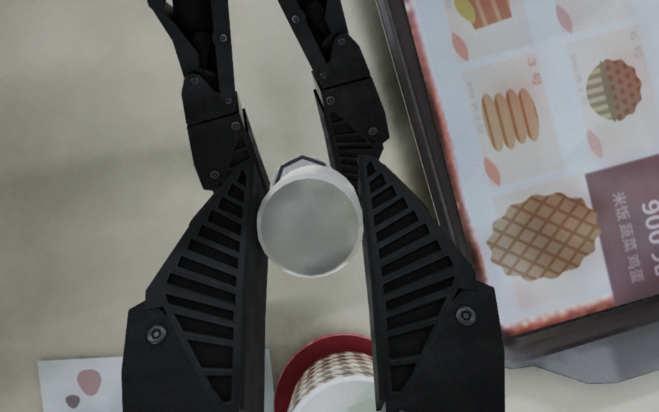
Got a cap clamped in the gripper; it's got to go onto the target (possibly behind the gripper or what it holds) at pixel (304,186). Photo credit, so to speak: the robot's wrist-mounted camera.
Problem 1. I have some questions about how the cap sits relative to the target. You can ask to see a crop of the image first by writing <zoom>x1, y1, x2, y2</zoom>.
<zoom>240, 130, 410, 300</zoom>
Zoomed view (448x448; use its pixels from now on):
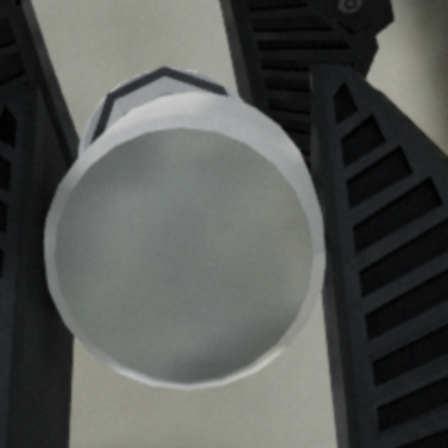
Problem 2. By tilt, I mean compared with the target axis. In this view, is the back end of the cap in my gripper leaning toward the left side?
Yes
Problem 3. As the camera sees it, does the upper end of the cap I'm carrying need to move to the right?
Yes
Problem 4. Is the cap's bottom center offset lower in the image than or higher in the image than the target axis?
lower
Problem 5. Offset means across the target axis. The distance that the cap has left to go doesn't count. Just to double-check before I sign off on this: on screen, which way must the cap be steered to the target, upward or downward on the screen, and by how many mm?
Upward, 10.1 mm
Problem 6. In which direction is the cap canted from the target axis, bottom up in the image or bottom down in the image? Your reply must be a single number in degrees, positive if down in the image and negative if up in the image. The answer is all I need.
-11
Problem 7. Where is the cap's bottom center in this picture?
(195, 212)
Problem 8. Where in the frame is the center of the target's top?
(169, 148)
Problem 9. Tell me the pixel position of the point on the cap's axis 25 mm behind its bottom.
(184, 255)
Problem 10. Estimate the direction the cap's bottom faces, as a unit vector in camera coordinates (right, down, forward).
[0.02, -0.17, 0.99]
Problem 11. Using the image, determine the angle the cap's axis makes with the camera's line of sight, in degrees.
11°
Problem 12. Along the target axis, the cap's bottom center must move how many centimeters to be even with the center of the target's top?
Can't tell exactly when looking along the axis: roughly 2.70 to 4.70 cm. A side view would settle it.
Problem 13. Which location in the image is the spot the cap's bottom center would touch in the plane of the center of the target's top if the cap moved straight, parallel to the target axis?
(193, 213)
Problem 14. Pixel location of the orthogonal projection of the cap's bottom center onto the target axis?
(166, 132)
